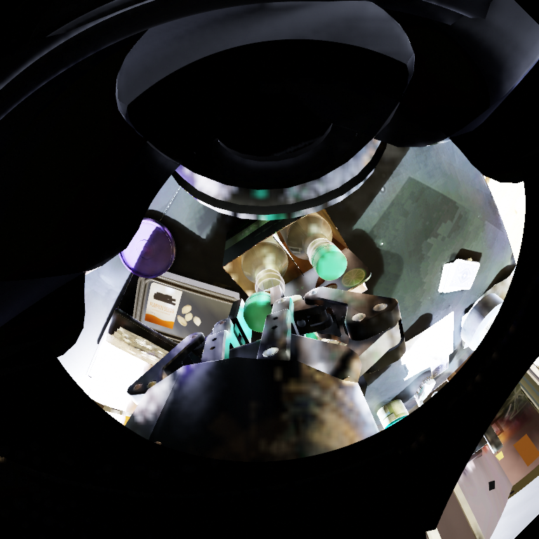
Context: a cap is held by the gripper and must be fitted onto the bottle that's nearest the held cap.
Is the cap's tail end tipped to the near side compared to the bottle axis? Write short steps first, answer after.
Leading end at (261, 306)
10 mm back along its center line: (261, 312)
If it were straight, that would be at (262, 314)
The difference has a component of 2.1 px to the near side
At about 1.12 px/mm, that's 2.1 / 1.12 = 1.9 mm
Its tail end leans asin(1.9 / 10) = 11° that way, so its leading end points to the far side
Answer: Yes
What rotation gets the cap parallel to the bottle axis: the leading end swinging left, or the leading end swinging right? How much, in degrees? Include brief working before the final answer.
Leading end at (261, 306)
10 mm back along its center line: (261, 312)
If it were straight, that would be at (262, 314)
The difference has a component of 0.7 px left
At about 1.39 px/mm, that's 0.7 / 1.39 = 0.5 mm
Its tail end leans asin(0.5 / 10) = 3° that way, so its leading end points right
Answer: Left, 3°
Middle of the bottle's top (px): (272, 298)
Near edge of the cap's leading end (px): (258, 291)
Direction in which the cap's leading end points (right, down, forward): [-0.03, -0.27, 0.96]
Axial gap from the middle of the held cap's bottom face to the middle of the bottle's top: 9.6 mm
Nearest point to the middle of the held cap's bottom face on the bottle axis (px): (274, 305)
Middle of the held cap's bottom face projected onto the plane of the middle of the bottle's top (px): (260, 300)
